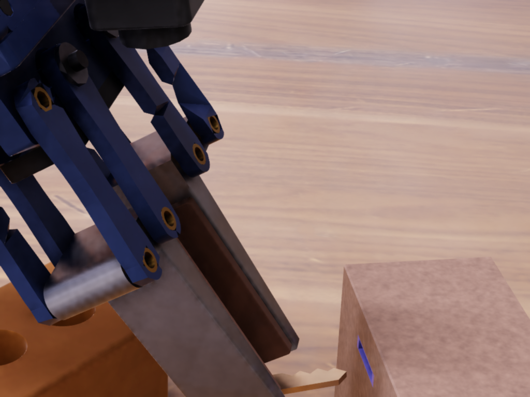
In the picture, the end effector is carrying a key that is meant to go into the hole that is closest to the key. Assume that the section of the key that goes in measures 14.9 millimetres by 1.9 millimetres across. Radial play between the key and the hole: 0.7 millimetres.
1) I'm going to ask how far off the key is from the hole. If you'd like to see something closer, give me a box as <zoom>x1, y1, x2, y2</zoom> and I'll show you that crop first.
<zoom>250, 257, 390, 397</zoom>
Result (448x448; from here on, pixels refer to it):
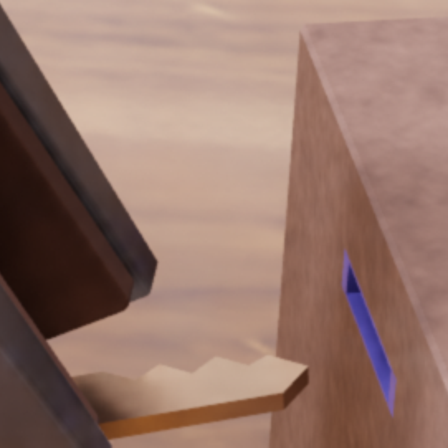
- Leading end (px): (309, 376)
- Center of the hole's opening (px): (368, 331)
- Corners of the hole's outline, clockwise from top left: (348, 262), (391, 370), (388, 402), (346, 293)
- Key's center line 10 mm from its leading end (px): (196, 393)
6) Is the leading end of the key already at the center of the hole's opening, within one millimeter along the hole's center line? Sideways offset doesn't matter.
No
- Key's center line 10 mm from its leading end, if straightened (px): (196, 383)
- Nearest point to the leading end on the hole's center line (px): (305, 335)
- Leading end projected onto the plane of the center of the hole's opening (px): (371, 371)
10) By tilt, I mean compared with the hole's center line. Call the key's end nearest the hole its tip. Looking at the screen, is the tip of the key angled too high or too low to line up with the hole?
Too high
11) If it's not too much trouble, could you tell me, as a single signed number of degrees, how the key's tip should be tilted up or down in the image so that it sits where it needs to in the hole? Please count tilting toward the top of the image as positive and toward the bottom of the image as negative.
-5°
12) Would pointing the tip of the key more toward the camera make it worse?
Yes
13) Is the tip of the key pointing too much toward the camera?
Yes
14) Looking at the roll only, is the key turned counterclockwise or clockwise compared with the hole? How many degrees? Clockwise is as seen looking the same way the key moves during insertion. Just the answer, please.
1 degree clockwise
